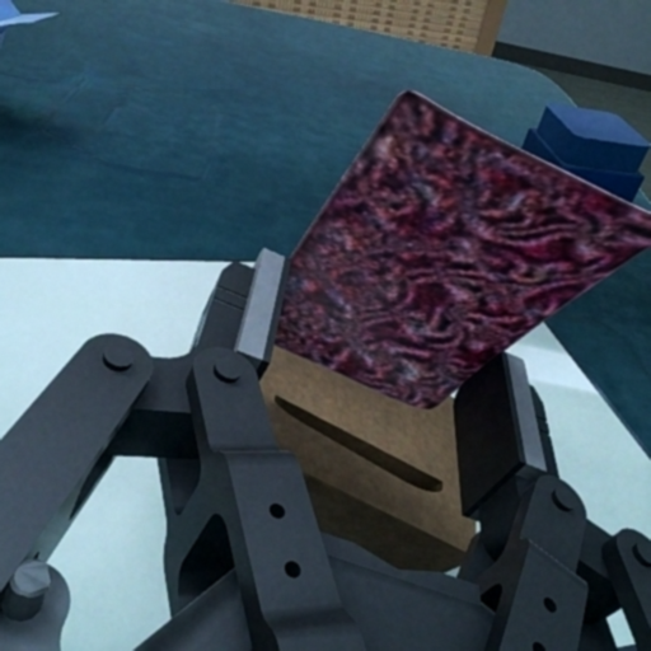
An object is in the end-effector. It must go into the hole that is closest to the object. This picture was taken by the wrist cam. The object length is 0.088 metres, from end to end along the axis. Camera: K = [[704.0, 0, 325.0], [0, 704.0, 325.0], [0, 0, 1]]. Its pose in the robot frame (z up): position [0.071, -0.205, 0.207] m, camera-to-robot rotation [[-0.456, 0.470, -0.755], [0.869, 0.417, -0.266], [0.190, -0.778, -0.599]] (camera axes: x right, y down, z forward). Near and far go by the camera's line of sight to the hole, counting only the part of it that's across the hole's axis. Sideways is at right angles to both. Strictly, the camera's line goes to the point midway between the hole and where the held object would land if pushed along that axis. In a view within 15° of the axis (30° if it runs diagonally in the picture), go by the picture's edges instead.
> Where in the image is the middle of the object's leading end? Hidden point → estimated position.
(340, 373)

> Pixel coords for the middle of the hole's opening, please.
(361, 449)

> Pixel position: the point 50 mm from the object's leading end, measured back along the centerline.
(436, 277)

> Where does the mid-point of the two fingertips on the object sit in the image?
(378, 337)

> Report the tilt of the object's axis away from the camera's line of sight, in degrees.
35°

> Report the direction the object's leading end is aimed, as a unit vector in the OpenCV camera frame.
[-0.39, 0.46, 0.80]

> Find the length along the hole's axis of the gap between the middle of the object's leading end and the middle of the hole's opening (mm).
17.4 mm

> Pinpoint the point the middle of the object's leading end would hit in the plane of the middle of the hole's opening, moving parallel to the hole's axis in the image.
(306, 402)

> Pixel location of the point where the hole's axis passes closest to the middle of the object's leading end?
(399, 423)

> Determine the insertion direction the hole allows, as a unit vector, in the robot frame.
[0.00, -0.44, -0.90]

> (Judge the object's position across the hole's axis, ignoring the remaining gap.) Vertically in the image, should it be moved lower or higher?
Lower

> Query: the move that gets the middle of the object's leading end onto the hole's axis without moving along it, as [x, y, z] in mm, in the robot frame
[-2.5, 19.0, -9.3]

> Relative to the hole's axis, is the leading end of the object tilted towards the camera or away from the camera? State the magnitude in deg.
away, 13°

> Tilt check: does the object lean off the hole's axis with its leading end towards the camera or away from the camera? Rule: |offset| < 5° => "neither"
away

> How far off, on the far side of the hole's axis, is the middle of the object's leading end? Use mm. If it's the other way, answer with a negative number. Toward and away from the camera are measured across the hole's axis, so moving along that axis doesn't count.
-6.5

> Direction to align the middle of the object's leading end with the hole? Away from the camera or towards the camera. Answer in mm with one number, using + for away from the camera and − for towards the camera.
+6.5

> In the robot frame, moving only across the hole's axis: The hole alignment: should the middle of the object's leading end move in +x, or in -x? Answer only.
-x
